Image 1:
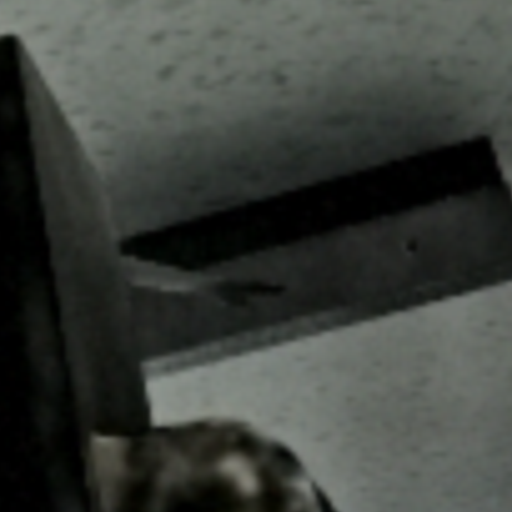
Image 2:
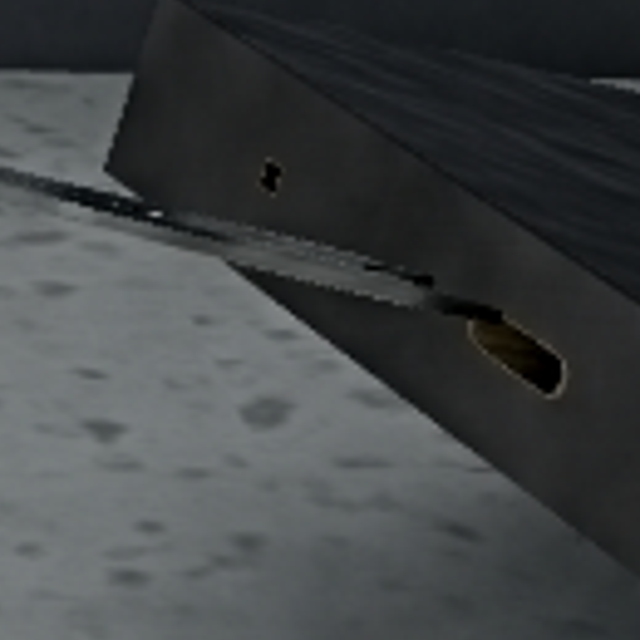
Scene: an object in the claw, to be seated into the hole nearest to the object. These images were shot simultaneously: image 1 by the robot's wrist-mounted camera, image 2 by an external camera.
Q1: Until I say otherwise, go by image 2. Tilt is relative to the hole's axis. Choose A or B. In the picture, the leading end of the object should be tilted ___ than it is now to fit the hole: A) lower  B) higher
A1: B
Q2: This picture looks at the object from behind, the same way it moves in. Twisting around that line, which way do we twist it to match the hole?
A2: Clockwise.
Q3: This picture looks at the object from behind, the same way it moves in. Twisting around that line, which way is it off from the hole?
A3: Counterclockwise.
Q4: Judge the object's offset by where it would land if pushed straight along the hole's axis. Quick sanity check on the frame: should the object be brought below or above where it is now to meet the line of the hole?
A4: Below
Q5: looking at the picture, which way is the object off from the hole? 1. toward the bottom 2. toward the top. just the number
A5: 2
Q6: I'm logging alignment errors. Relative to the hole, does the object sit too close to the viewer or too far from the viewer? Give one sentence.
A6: It sits too far from the viewer.
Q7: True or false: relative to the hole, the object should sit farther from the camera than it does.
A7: False
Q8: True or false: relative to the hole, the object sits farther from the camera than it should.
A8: True
